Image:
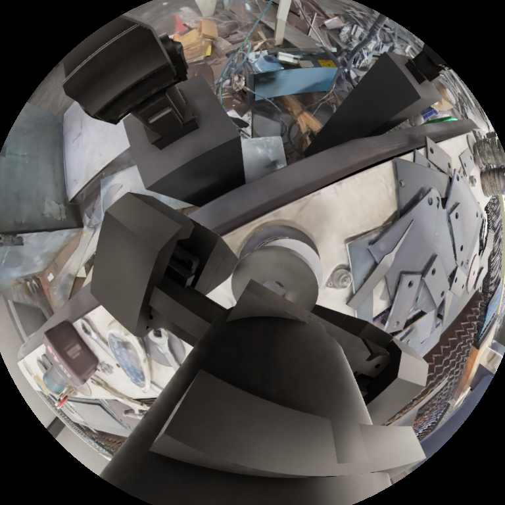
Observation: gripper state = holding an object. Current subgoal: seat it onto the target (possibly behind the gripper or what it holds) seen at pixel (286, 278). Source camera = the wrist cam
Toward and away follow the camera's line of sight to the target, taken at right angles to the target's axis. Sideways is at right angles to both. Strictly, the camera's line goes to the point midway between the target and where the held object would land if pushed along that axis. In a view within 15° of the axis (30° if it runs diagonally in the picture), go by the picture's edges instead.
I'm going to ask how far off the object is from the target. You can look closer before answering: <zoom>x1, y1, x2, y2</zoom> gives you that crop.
<zoom>190, 210, 360, 380</zoom>
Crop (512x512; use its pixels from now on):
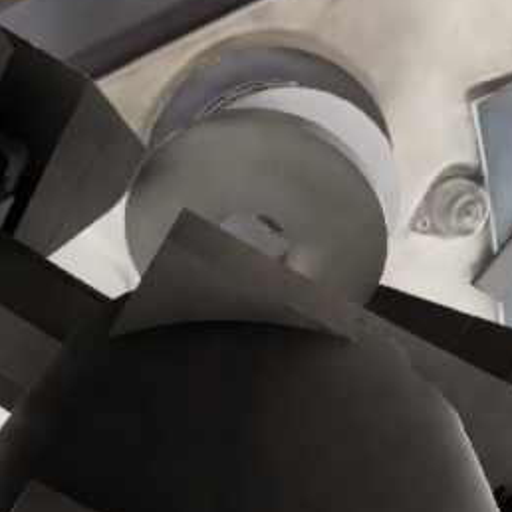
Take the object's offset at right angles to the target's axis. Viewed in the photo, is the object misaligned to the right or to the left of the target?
Left
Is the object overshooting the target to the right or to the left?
left
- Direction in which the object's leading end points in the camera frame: [0.27, -0.33, 0.90]
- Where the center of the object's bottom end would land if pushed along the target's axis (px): (249, 215)
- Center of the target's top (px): (290, 206)
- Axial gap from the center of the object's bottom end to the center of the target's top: 15.8 mm
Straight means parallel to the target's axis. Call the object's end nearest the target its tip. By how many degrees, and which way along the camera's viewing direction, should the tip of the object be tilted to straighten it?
2° away from the camera
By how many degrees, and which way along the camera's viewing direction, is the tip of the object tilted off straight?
2° toward the camera
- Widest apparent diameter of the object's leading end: 255 px
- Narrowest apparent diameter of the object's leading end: 219 px
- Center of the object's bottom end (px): (256, 231)
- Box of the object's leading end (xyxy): [134, 107, 386, 330]
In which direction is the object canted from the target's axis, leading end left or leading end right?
Right
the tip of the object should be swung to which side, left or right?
left
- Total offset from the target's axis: 13.2 mm
